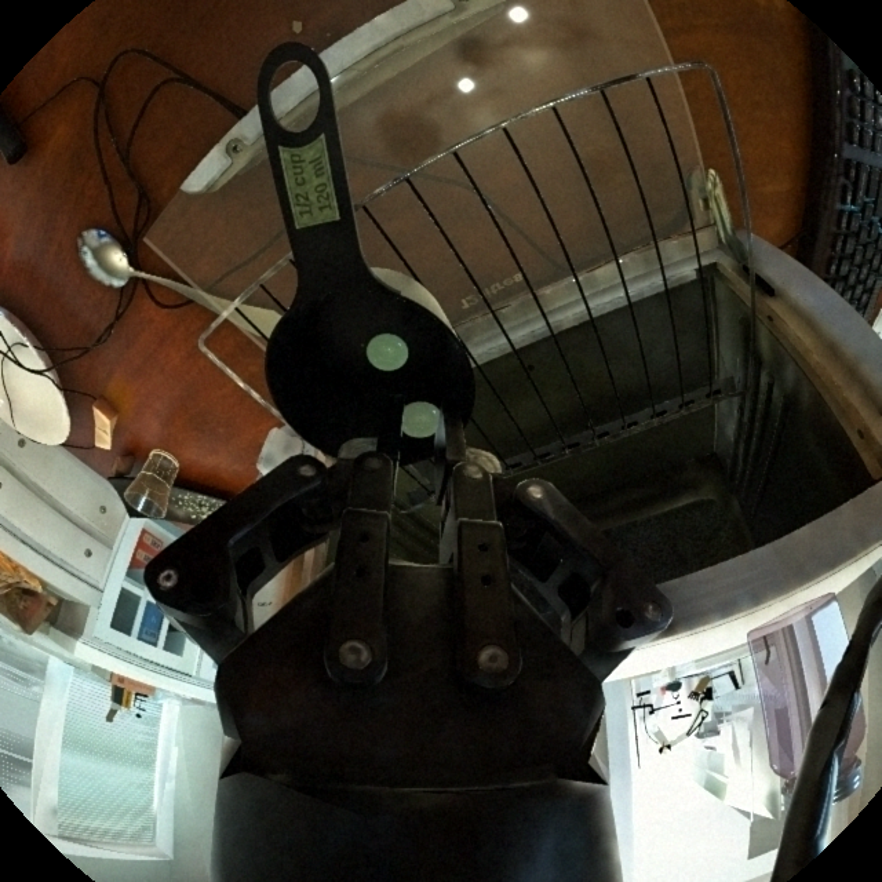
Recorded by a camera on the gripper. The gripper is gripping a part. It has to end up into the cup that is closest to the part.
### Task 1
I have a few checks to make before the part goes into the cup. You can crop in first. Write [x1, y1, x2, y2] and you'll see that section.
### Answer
[180, 130, 690, 640]
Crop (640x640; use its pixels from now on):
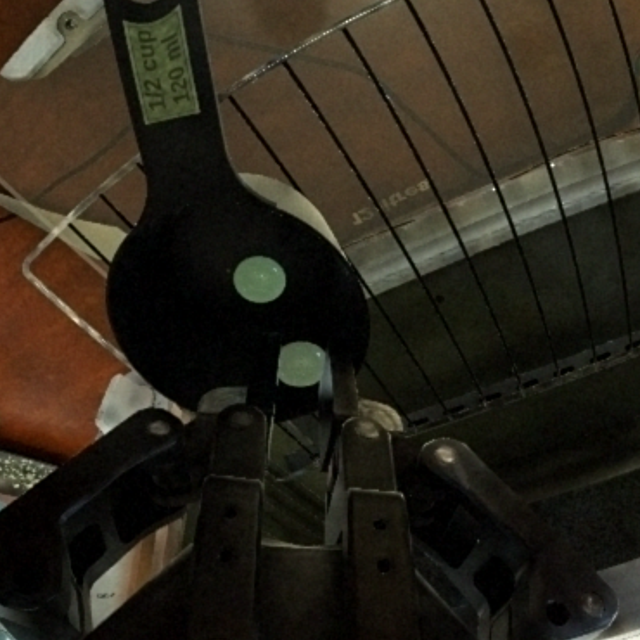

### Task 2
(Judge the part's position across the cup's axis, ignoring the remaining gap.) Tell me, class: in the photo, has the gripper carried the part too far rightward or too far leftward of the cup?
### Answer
It has carried it too far rightward.

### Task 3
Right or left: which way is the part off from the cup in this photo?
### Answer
It's off to the right.

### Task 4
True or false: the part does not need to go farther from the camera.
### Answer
True

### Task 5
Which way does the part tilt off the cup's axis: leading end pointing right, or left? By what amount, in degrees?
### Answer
left, 0.1°

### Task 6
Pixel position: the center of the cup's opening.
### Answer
(236, 333)

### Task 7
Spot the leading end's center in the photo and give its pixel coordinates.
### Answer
(301, 357)

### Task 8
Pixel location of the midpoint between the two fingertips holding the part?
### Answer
(300, 366)

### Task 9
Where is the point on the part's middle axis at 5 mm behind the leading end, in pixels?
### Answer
(300, 368)

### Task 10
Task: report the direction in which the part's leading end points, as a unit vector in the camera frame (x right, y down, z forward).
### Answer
[0.00, -0.75, 0.67]

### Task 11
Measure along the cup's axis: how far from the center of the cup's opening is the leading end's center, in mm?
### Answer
1.8 mm

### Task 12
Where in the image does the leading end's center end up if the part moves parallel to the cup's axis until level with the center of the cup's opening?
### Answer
(301, 353)
